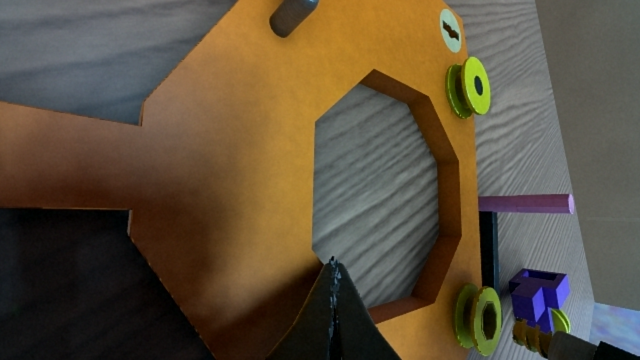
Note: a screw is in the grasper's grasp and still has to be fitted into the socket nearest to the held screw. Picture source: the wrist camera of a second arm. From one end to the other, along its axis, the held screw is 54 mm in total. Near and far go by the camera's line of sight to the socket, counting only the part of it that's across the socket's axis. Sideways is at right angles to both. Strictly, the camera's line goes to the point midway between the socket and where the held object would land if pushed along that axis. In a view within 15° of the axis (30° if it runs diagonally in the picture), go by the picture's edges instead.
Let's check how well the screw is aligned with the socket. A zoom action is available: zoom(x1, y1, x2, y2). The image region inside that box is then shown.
zoom(430, 210, 580, 360)
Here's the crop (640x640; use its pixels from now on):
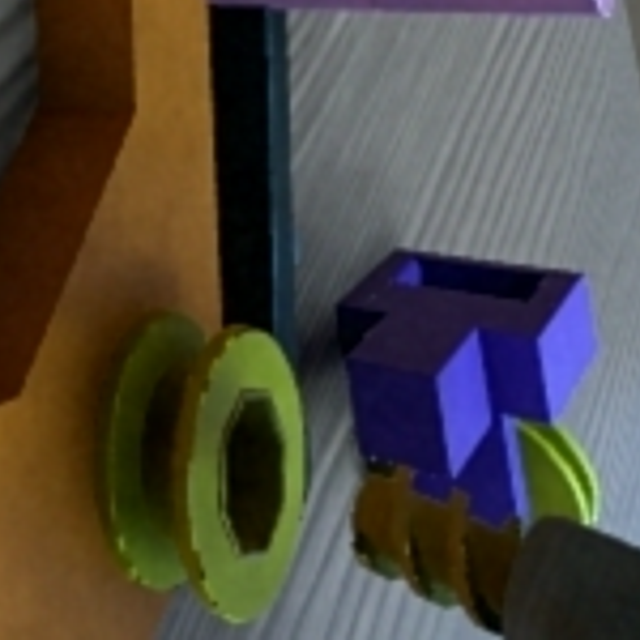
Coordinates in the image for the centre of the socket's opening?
[256, 472]
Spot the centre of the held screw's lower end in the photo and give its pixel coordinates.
[365, 507]
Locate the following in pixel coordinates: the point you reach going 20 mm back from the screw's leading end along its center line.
[600, 619]
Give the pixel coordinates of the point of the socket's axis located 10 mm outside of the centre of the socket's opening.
[351, 502]
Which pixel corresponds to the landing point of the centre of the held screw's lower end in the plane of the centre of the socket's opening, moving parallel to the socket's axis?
[242, 469]
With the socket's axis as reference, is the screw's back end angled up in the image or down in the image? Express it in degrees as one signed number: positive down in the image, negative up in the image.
10.1
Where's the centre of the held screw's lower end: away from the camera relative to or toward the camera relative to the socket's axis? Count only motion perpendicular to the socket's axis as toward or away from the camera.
toward
